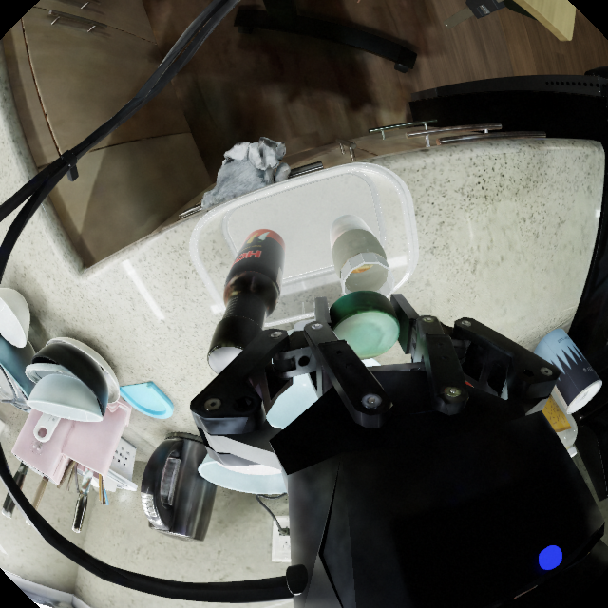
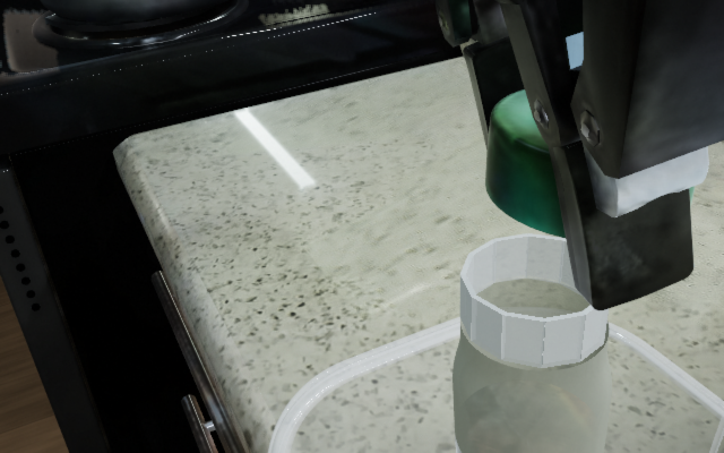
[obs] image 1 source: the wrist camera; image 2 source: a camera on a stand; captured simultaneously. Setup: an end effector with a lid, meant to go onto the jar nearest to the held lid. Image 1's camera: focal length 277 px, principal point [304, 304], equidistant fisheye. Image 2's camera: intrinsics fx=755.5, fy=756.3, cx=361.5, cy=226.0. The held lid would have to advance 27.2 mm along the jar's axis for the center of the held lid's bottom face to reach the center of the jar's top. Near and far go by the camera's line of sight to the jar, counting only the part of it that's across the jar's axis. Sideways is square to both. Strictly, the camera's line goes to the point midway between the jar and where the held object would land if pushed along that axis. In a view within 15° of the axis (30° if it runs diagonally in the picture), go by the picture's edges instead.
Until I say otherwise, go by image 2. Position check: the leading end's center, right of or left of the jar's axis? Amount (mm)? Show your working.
Leading end at [584, 194], jar at [535, 274]
Gap along the axis ≈ 27.2 mm
Pushed straight on, it lands at [574, 295]
Its miss has a component of 39.7 px right
Scale that way ≈ 4.3 px/mm
Offset = 39.7 / 4.3 = 9.2 mm
So: Right, 9.2 mm
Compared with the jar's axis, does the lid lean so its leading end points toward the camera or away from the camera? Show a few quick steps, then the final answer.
If it were straight, the lid would be seen about 61° from end-on
It's seen about 62° from end-on
Its tail end leans 62 - 61 = 1° away from the camera, so its leading end points toward the camera
So: Toward
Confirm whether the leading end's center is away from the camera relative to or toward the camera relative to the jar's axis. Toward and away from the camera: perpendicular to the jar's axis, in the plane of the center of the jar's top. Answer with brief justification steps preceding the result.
Image 2: leading end at [584, 194], jar at [535, 274]
Image 1: leading end at [359, 317], jar at [369, 285]
Let g be the gap along the axis, d the offset away from image 2's camera, and s the offset to the right in image 2
s ≈ 9.2 mm
In image 2 it looks 17.8 mm out along the axis: 0.82 g + 0.58 d - 0.02 s = 17.8
In image 1 it looks -11.6 mm across the axis (right is positive): 0.67 d - 0.74 s = -11.6
Solving: g = 27.0 mm, d = -7.2 mm
So: Toward
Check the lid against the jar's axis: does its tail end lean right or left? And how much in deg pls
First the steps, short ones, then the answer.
Leading end at [584, 194]
10 mm back along its center line: [590, 152]
If it were straight, that would be at [588, 153]
The difference has a component of 2.2 px right
At about 4.99 px/mm, that's 2.2 / 4.99 = 0.4 mm
Its tail end leans asin(0.4 / 10) = 2° that way, so its leading end points left
So: Right, 2 degrees
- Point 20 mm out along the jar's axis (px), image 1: [375, 302]
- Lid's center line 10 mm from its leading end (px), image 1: [362, 328]
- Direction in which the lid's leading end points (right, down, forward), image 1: [-0.01, -0.63, 0.78]
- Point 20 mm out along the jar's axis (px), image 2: [540, 203]
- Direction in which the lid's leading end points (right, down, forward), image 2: [0.02, 0.86, 0.52]
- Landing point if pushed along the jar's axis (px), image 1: [353, 292]
